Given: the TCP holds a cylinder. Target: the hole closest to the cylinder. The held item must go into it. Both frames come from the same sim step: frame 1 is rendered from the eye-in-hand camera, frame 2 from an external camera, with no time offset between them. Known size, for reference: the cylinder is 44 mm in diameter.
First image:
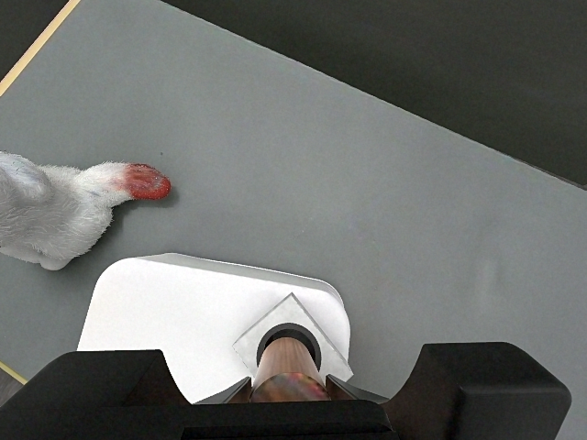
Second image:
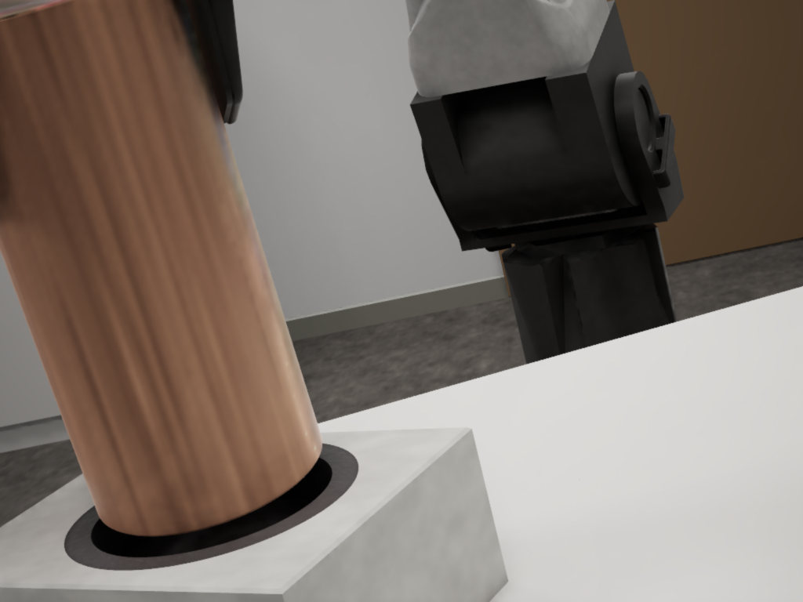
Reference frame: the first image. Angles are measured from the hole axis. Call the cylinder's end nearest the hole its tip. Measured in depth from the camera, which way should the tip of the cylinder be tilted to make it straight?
Toward the camera

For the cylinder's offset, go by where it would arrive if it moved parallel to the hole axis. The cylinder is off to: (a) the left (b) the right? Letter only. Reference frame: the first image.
a

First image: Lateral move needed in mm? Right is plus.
1.4 mm

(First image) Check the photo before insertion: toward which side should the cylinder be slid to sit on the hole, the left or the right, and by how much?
The right, 1.4 mm

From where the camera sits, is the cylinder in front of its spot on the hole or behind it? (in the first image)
behind

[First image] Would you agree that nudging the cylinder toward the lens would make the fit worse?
No

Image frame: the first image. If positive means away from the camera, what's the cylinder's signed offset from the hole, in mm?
+5.7 mm

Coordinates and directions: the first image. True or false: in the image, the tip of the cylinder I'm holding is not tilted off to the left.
False

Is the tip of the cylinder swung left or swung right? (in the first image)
It's swung left.

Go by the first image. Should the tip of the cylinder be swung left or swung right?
It should be swung right.
